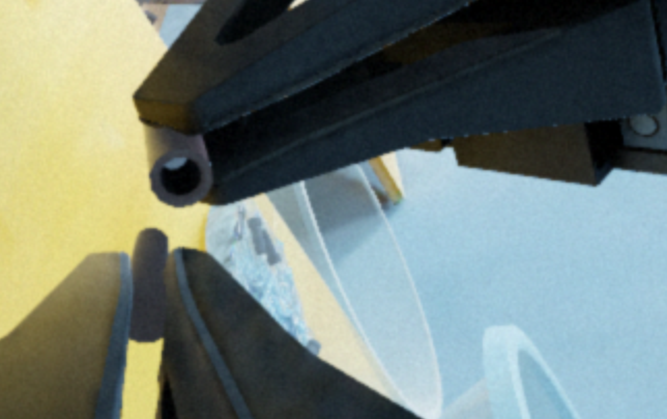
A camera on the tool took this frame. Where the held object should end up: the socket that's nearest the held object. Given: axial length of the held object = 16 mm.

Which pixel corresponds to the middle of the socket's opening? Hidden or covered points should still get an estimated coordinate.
[181, 178]
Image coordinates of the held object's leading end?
[151, 242]
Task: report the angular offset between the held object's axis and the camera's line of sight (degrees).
33
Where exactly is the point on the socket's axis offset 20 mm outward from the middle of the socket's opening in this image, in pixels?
[194, 252]
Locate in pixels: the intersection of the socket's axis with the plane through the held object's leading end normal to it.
[182, 182]
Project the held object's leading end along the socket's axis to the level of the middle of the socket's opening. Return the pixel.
[151, 237]
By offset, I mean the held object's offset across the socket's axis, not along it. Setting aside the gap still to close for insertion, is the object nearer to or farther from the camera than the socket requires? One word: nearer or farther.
farther
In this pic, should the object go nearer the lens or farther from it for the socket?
Nearer
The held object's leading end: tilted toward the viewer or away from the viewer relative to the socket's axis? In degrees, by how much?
5° toward
